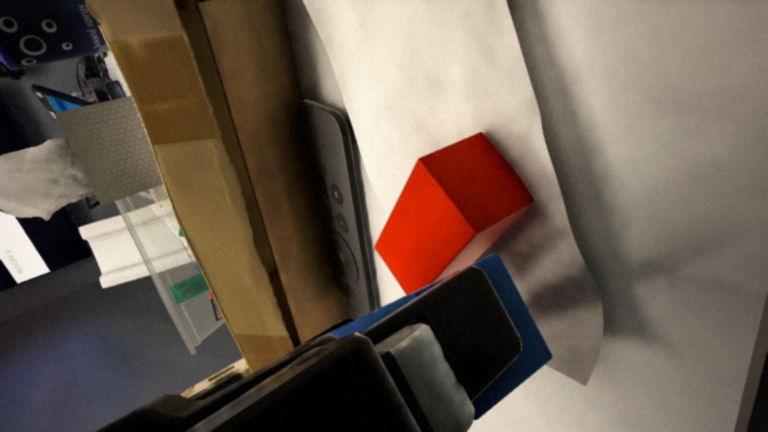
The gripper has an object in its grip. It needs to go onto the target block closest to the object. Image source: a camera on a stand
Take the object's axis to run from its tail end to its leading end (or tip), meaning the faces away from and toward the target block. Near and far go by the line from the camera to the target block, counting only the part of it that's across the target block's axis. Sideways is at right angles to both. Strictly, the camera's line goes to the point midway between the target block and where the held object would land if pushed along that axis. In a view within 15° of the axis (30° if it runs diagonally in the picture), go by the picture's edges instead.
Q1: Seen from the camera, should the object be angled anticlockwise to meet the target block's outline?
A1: Yes

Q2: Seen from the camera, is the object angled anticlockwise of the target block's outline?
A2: No

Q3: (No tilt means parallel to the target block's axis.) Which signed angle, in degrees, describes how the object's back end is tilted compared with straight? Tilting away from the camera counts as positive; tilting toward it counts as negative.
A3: -9°

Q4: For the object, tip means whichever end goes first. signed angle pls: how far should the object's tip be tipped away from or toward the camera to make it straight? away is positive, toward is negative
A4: -9°

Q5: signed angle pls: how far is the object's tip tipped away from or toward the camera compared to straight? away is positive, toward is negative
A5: +9°

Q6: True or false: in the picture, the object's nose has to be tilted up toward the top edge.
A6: True

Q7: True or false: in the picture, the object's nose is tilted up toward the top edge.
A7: False

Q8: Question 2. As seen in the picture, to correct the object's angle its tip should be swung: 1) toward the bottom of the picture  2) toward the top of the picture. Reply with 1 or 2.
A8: 2

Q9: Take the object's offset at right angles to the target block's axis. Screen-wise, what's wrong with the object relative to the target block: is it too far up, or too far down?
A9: It's too far down on the screen.

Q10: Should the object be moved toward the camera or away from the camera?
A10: away from the camera

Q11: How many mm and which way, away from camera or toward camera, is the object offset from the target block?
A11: 8 mm toward the camera.

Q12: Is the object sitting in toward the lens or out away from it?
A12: in
